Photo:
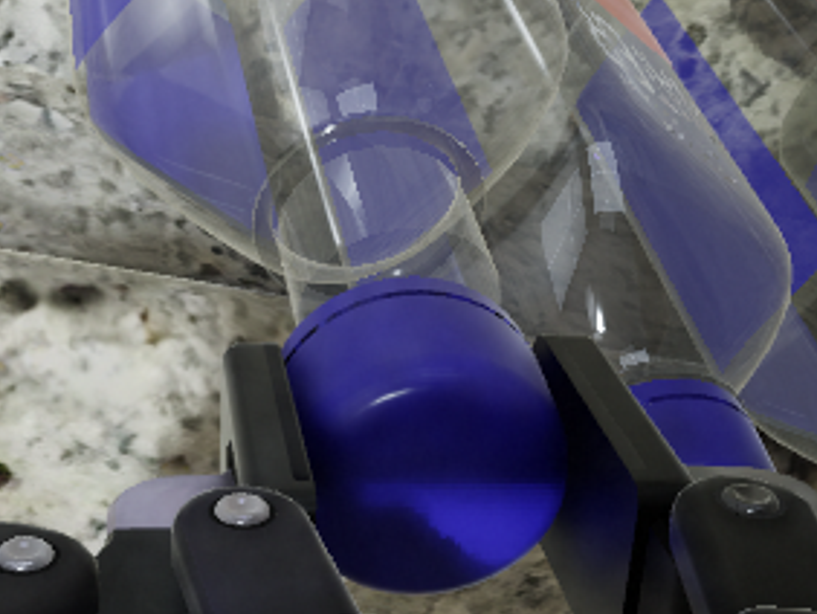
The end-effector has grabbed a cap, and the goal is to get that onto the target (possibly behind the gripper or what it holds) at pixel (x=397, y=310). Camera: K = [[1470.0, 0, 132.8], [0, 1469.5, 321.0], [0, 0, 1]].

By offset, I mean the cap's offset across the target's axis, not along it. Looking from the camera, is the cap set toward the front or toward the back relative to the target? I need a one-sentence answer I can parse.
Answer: It is set toward the front.
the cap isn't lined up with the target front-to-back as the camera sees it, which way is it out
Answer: forward, toward the camera
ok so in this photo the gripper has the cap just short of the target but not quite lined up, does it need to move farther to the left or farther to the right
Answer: farther to the right
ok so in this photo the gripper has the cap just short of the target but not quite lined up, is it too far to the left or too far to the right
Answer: too far to the left
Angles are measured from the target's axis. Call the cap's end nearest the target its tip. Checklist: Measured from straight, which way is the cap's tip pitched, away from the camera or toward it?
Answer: The tip is pitched 12° away from the camera.
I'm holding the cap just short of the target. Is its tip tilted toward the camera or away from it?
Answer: Away from the camera.
